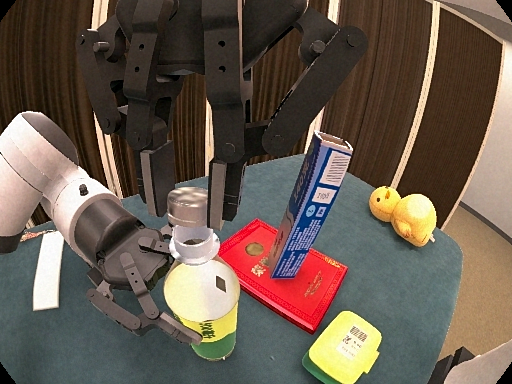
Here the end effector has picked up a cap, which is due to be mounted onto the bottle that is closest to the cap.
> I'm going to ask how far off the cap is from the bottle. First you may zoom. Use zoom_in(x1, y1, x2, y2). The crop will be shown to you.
zoom_in(120, 170, 220, 270)
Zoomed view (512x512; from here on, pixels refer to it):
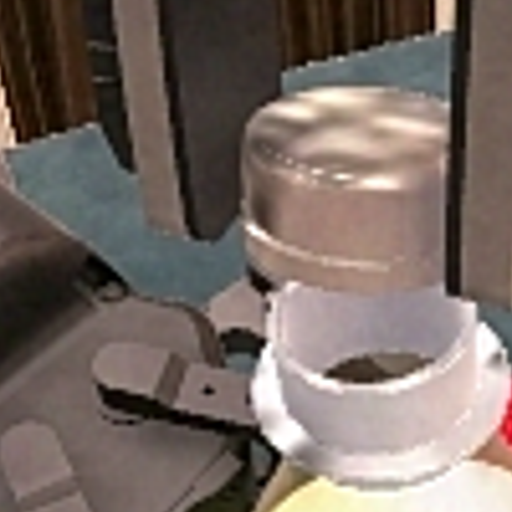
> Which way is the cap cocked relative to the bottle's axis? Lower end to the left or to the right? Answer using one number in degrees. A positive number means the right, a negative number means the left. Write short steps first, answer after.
Lower end at (365, 230)
10 mm back along its center line: (367, 147)
If it were straight, that would be at (358, 156)
The difference has a component of 10.1 px to the right
At about 9.25 px/mm, that's 10.1 / 9.25 = 1.1 mm
Its top leans asin(1.1 / 10) = 6° that way, so its lower end points to the left
Answer: -6
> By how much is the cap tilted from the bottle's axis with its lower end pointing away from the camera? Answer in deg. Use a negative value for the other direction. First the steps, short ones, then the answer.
If it were straight, the cap would be seen about 51° from end-on
It's seen about 62° from end-on
Its top leans 62 - 51 = 11° further from the camera, so its lower end points nearer to the camera
Answer: -11
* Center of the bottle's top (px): (371, 313)
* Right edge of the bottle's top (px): (477, 301)
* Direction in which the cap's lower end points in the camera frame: [-0.15, 0.93, 0.34]
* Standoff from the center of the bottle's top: 10.3 mm
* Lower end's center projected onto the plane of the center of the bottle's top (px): (373, 298)
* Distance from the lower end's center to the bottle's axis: 2.6 mm
